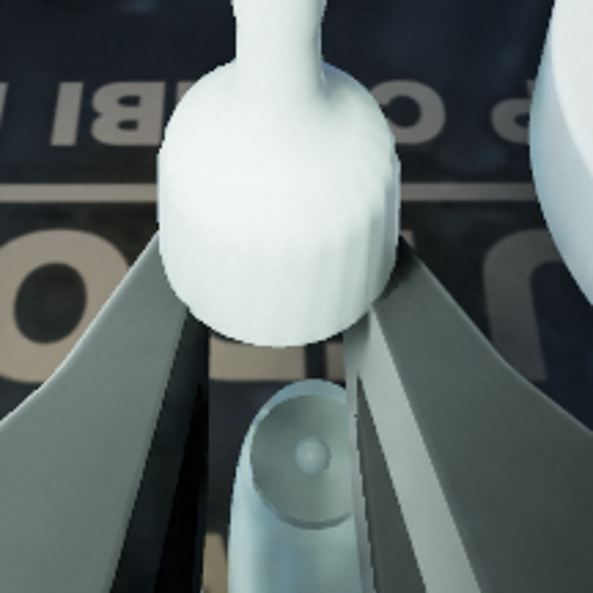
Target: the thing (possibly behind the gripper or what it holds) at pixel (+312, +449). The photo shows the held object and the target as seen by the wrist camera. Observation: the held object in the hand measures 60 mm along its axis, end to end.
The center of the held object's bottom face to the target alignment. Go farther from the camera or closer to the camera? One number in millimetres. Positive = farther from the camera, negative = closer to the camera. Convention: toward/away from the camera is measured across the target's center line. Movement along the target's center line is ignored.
4.6
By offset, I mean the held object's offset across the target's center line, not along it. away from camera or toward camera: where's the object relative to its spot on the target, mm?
toward camera, 4.6 mm
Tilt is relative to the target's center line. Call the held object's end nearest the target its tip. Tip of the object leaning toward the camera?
Yes
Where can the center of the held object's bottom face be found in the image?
[277, 238]
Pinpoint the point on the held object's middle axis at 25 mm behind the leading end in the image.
[278, 11]
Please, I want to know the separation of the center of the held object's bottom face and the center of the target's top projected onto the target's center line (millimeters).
48.1 mm
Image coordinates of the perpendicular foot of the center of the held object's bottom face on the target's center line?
[327, 189]
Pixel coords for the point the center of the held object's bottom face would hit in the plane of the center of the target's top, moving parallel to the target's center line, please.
[276, 491]
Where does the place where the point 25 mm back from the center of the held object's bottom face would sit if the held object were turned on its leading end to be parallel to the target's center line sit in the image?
[279, 20]
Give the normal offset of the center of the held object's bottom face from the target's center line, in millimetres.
5.9 mm
